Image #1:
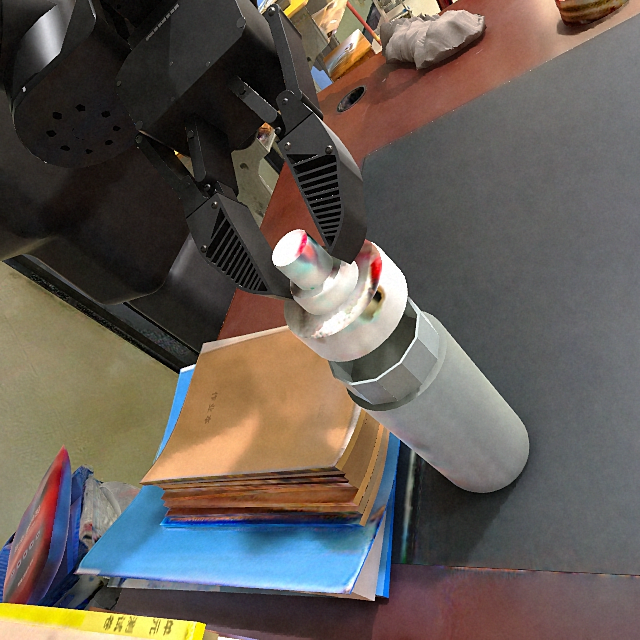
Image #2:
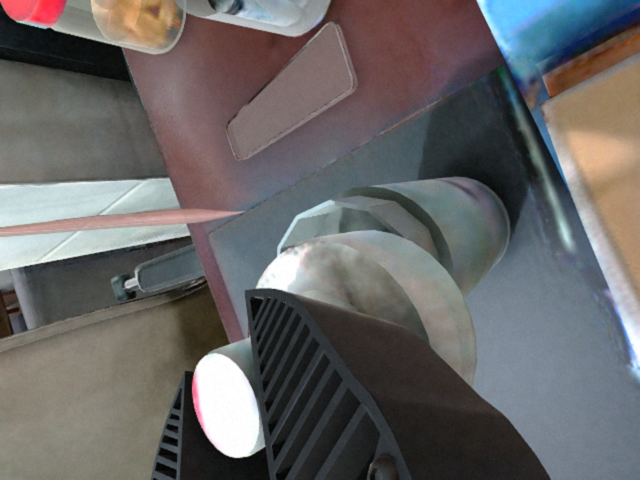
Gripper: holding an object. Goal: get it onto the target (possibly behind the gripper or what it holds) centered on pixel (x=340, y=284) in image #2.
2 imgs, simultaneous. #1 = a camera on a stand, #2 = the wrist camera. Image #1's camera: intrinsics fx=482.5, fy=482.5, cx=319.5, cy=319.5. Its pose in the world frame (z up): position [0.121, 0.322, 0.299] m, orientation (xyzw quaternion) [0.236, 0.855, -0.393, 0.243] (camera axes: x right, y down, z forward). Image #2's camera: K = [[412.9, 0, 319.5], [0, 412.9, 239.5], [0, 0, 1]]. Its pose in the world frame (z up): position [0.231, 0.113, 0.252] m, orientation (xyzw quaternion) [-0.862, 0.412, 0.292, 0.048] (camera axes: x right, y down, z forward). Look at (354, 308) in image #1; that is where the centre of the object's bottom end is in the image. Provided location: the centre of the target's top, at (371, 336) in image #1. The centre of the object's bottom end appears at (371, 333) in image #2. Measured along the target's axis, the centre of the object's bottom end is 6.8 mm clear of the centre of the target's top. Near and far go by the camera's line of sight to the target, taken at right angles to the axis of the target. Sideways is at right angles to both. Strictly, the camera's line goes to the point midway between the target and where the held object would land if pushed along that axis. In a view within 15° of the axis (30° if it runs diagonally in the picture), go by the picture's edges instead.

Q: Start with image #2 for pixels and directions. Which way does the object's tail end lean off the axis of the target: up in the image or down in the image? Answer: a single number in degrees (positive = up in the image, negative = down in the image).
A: 7

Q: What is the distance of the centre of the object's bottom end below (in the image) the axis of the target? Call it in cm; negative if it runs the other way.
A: 1.76

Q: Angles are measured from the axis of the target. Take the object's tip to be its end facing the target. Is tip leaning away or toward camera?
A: toward

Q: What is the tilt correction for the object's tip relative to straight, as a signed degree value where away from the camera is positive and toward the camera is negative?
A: +2°

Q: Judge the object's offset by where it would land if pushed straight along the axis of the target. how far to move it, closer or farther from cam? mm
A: farther, 4.9 mm

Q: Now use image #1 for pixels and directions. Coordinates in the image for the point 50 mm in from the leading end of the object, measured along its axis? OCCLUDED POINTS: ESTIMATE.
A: (296, 254)

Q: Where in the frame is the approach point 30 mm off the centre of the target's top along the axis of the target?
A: (336, 302)

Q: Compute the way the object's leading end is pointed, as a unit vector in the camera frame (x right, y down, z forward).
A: [0.58, 0.48, 0.66]

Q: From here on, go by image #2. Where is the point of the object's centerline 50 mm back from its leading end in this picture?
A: (242, 395)

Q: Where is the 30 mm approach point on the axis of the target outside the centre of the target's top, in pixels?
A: (283, 312)

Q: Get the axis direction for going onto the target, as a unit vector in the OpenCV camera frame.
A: [0.54, -0.16, 0.82]

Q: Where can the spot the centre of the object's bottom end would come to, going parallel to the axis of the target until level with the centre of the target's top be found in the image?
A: (381, 325)

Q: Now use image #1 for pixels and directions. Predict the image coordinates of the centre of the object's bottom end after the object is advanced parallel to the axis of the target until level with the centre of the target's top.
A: (361, 315)

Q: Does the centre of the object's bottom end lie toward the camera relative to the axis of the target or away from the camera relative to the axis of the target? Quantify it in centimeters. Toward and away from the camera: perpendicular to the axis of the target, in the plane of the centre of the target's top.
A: away, 1.78 cm

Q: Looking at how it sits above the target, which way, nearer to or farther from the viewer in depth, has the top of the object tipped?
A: Toward the viewer

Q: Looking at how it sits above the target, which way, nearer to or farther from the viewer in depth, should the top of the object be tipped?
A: Away from the viewer
